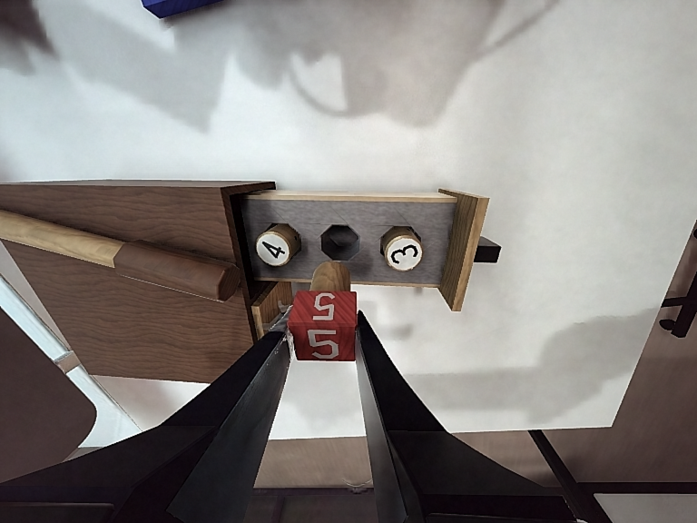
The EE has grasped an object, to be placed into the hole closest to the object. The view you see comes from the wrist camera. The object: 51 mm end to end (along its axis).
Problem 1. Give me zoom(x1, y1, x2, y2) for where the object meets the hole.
zoom(250, 200, 420, 370)
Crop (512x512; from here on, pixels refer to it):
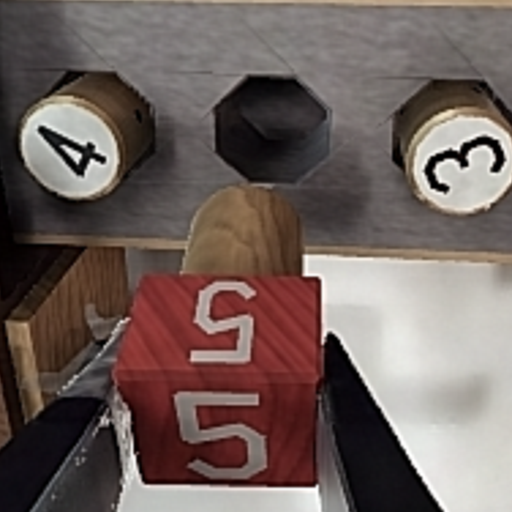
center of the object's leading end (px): (249, 223)
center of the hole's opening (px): (272, 132)
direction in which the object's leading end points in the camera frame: [0.02, -0.60, 0.80]
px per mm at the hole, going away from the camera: 3.8
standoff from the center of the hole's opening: 26 mm
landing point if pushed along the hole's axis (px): (263, 177)
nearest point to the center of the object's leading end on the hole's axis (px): (259, 172)
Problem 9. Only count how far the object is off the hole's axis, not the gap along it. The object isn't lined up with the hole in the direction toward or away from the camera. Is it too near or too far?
Too far
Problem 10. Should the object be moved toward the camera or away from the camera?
toward the camera
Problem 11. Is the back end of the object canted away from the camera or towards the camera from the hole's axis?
away
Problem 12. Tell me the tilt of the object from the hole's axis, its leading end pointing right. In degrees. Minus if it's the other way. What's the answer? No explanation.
-7
